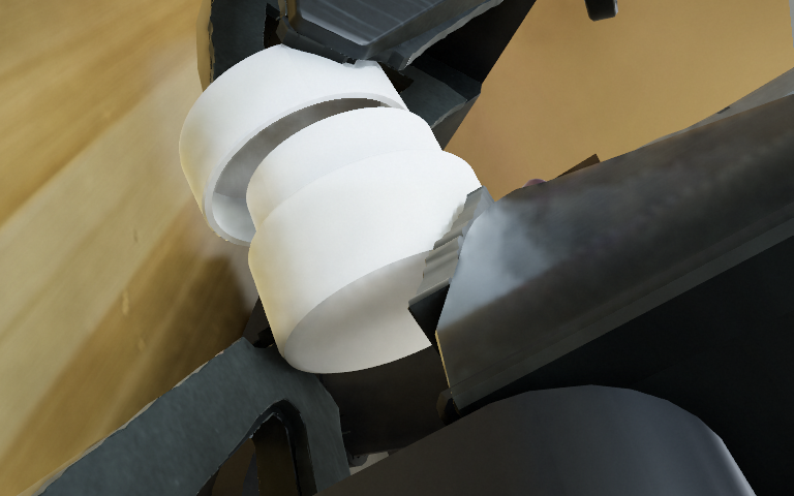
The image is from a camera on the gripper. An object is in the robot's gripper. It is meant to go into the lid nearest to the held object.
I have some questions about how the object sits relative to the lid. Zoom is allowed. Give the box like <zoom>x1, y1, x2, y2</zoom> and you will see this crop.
<zoom>150, 0, 540, 390</zoom>
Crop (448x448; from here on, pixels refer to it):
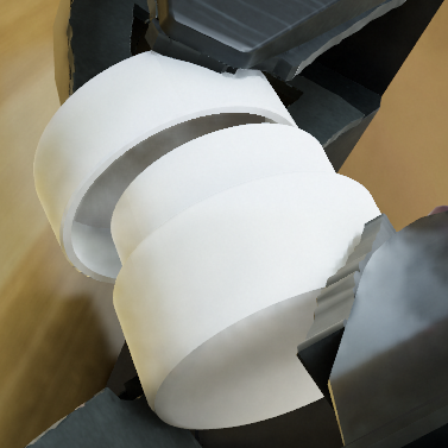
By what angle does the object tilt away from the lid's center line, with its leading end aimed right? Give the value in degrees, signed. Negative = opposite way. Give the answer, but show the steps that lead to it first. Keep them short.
Leading end at x=221, y=201
20 mm back along its center line: x=279, y=335
If it were straight, that would be at x=293, y=327
The difference has a component of 15.1 px left
At about 8.52 px/mm, that's 15.1 / 8.52 = 1.8 mm
Its tail end leans asin(1.8 / 20) = 5° that way, so its leading end points right
Answer: 5
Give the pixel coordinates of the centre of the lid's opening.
x=188, y=203
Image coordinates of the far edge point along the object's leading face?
x=246, y=249
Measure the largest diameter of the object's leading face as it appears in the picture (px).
228
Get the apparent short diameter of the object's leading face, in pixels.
121
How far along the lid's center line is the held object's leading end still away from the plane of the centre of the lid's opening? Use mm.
1.8 mm
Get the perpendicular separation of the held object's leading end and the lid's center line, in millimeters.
3.8
